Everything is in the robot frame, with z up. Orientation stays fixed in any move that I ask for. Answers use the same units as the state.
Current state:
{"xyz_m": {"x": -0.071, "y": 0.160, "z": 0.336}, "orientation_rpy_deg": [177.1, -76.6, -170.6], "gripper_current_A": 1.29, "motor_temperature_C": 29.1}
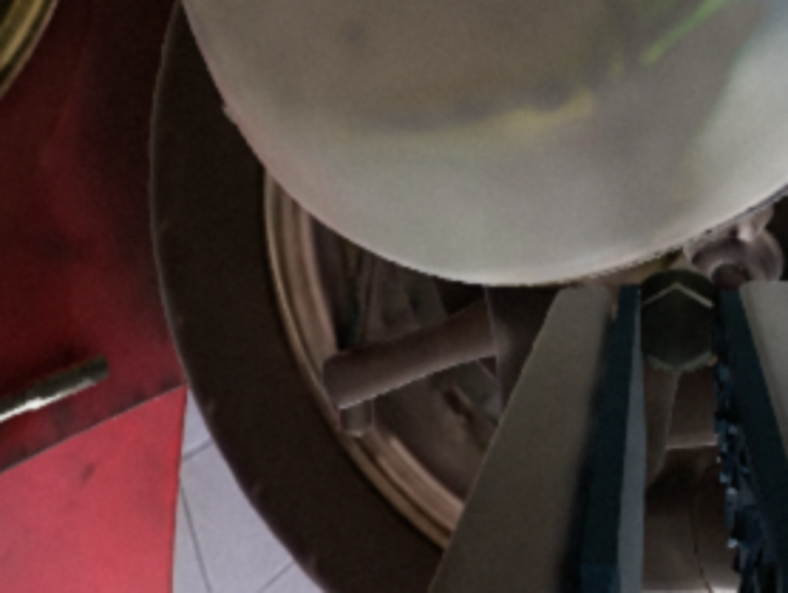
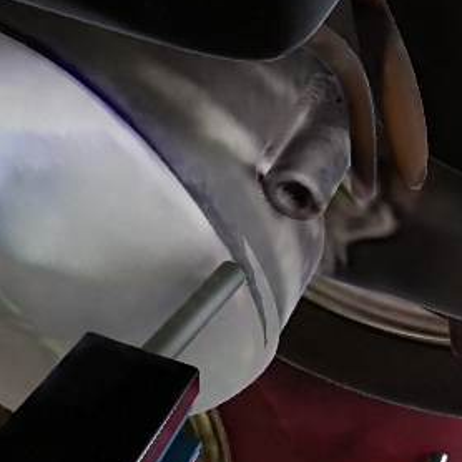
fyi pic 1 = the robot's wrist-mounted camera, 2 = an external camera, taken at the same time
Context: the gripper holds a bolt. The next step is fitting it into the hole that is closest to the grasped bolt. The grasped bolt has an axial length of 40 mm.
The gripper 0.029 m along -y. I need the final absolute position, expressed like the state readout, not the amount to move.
{"x": -0.071, "y": 0.131, "z": 0.336}
